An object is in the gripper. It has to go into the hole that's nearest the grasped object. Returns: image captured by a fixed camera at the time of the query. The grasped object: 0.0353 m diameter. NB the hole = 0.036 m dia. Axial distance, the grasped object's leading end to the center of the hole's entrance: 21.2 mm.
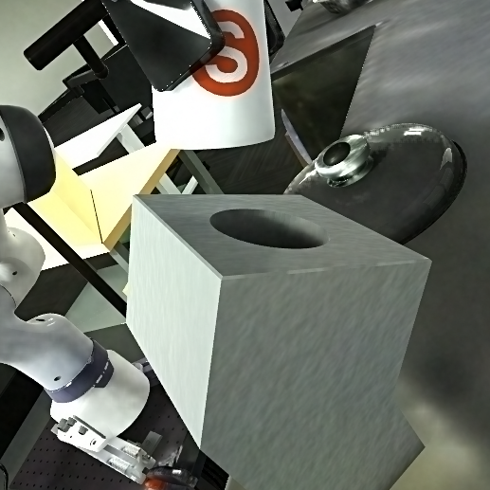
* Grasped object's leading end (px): [216, 141]
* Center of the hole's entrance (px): [270, 226]
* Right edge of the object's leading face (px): [274, 137]
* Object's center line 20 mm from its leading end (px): [210, 69]
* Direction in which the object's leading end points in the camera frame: [0.05, 0.93, 0.37]
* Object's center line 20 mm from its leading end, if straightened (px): [224, 69]
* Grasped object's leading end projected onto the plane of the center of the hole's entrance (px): [208, 209]
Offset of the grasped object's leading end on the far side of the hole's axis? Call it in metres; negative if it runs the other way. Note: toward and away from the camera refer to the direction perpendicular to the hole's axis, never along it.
+0.0097
